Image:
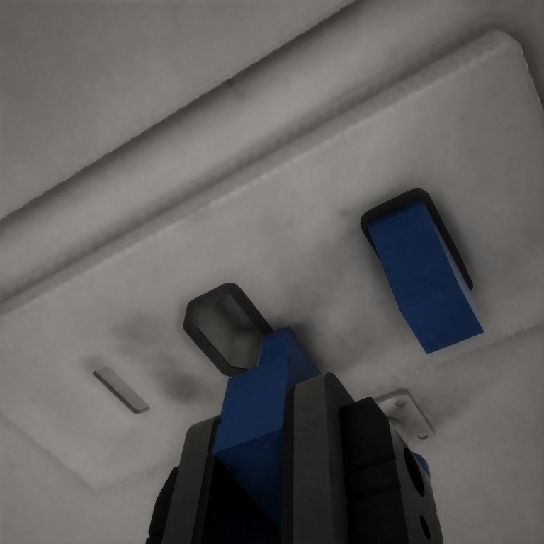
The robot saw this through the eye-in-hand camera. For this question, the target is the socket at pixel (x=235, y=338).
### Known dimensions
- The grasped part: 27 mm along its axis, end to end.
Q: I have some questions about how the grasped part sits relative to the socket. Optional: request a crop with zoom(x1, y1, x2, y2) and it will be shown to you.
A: zoom(140, 180, 440, 480)
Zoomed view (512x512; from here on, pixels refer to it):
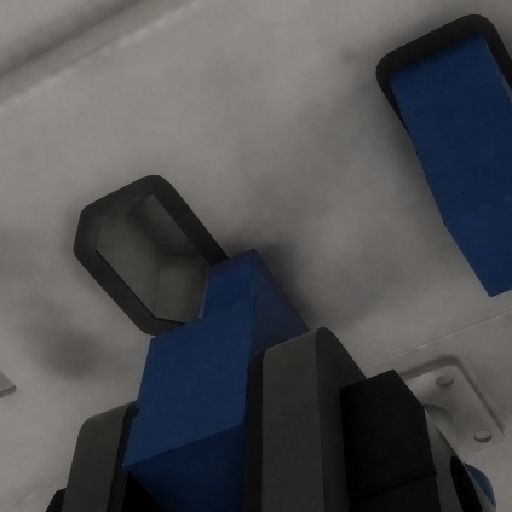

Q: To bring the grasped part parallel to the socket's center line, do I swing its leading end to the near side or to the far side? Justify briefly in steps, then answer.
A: If it were straight, the grasped part would be seen about 44° from end-on
It's seen about 40° from end-on
Its back end leans 44 - 40 = 4° to the near side, so its leading end points to the far side
=> Near side

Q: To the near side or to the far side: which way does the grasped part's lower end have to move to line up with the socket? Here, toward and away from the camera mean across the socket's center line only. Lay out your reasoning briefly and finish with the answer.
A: Leading end at (263, 320), socket at (162, 270)
Gap along the axis ≈ 3.1 mm
Pushed straight in, it lands at (263, 300)
Its miss has a component of 25.2 px to the far side
Scale that way ≈ 6.75 px/mm
Offset = 25.2 / 6.75 = 3.7 mm
=> Near side

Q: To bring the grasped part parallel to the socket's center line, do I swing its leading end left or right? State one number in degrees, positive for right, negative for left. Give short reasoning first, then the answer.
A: Leading end at (263, 320)
10 mm back along its center line: (257, 384)
If it were straight, that would be at (264, 390)
The difference has a component of 6.8 px left
At about 9.94 px/mm, that's 6.8 / 9.94 = 0.7 mm
Its back end leans asin(0.7 / 10) = 4° that way, so its leading end points right
=> -4

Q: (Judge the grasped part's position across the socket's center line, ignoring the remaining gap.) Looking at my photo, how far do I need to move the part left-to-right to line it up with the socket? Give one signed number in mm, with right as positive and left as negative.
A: -11.3 mm

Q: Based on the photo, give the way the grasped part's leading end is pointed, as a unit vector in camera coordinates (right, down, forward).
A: [0.09, -0.50, 0.86]

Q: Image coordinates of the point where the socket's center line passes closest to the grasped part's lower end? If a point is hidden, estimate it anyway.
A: (160, 289)
